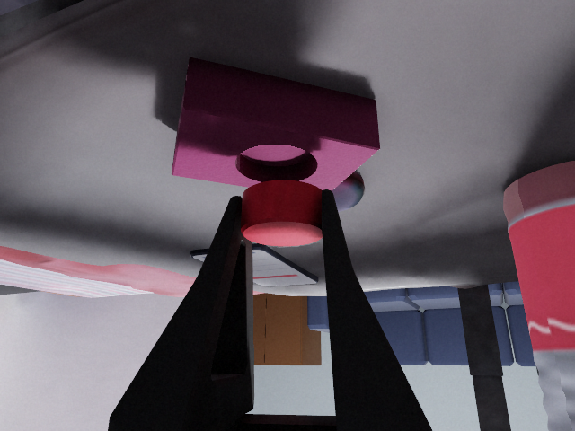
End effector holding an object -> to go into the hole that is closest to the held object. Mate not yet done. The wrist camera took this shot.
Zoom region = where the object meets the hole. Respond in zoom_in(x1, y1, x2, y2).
zoom_in(170, 90, 360, 280)
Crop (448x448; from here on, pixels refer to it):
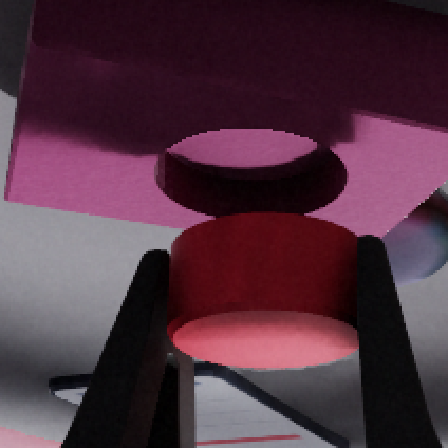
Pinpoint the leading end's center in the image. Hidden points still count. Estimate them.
(268, 255)
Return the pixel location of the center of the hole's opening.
(250, 179)
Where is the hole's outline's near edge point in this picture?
(250, 128)
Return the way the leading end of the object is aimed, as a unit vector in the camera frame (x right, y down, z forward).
[0.00, -0.93, 0.36]
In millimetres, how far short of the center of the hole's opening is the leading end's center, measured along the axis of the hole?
15.9 mm
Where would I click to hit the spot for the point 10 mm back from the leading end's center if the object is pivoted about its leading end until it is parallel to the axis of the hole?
(267, 316)
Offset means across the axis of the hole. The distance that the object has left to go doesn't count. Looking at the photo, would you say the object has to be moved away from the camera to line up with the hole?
Yes
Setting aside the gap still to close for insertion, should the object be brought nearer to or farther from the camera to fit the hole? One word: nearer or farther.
farther
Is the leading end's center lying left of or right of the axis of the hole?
Right
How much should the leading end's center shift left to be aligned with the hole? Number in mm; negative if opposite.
3.0
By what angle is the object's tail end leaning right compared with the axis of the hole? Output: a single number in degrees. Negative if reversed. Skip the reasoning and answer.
1
